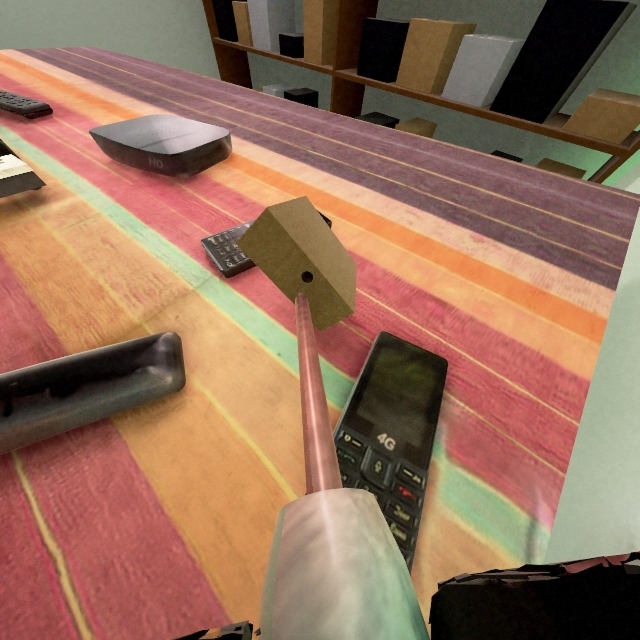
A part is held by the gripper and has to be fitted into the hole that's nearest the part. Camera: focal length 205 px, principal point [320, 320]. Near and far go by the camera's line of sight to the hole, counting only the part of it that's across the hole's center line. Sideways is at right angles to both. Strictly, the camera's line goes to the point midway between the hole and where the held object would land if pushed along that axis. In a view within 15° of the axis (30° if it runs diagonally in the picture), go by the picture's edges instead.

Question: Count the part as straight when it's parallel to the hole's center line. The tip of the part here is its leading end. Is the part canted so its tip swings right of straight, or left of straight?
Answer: Left
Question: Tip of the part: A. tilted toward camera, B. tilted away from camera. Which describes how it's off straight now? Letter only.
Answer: B
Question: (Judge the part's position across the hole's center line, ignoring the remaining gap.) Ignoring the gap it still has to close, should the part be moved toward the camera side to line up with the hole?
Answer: No
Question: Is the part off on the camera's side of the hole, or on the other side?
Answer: the camera's side
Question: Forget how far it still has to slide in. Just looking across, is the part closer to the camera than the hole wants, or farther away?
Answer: closer
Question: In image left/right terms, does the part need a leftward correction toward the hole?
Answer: Yes
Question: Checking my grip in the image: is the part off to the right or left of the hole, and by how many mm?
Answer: Right, 1.0 mm
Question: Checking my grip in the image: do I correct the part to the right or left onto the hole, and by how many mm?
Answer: Left, 1.0 mm
